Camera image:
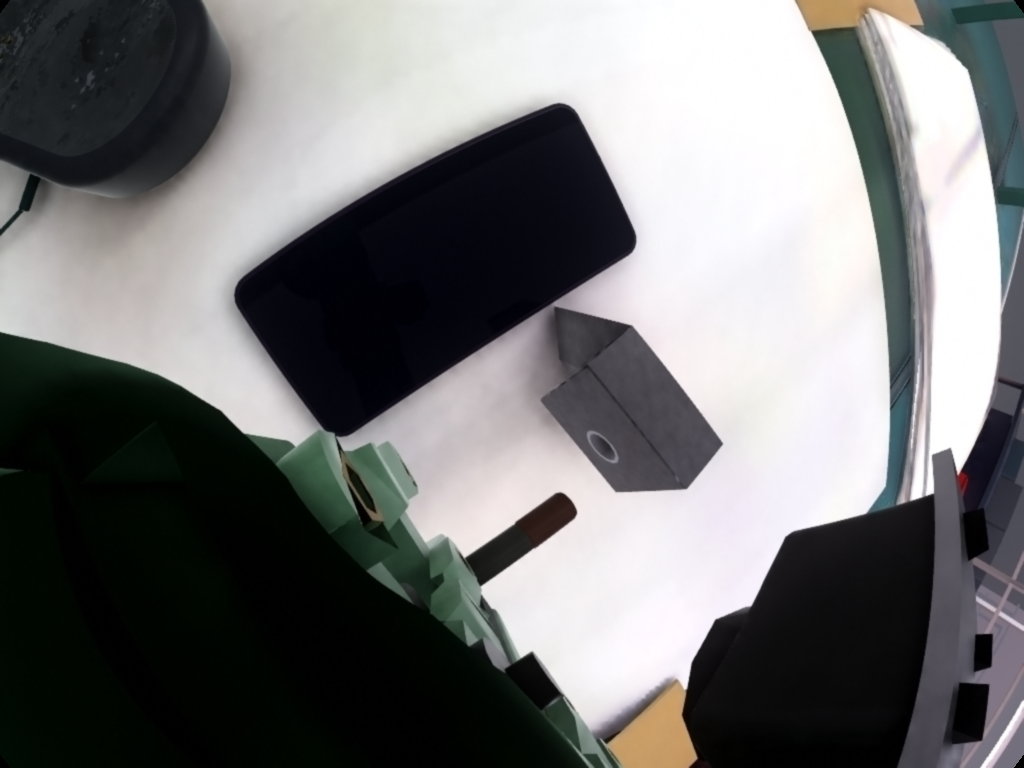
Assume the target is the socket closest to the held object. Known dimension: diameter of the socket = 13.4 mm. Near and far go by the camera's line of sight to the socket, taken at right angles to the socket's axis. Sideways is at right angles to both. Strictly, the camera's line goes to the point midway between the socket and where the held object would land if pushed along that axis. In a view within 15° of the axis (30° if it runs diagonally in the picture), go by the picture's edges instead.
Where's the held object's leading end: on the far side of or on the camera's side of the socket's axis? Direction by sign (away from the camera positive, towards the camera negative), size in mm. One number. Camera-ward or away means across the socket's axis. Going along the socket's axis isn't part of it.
-7.3
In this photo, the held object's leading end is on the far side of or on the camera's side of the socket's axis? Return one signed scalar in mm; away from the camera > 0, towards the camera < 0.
-7.3
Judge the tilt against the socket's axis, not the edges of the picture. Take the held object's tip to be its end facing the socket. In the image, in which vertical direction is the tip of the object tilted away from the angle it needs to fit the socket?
Down
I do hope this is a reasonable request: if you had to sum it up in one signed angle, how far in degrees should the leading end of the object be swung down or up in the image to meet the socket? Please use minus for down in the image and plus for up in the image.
+6°
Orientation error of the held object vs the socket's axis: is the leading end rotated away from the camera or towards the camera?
away
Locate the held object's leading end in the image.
[568, 503]
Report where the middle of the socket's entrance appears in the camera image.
[602, 447]
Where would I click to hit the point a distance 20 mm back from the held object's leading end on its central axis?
[523, 536]
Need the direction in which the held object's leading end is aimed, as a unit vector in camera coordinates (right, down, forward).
[0.79, -0.45, 0.42]
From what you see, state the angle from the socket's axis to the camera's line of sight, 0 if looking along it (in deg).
68
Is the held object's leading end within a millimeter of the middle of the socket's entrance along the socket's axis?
no
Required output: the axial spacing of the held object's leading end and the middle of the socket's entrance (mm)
27.0
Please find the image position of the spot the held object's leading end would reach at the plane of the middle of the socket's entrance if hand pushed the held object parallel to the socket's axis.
[619, 453]
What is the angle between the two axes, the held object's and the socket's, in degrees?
10
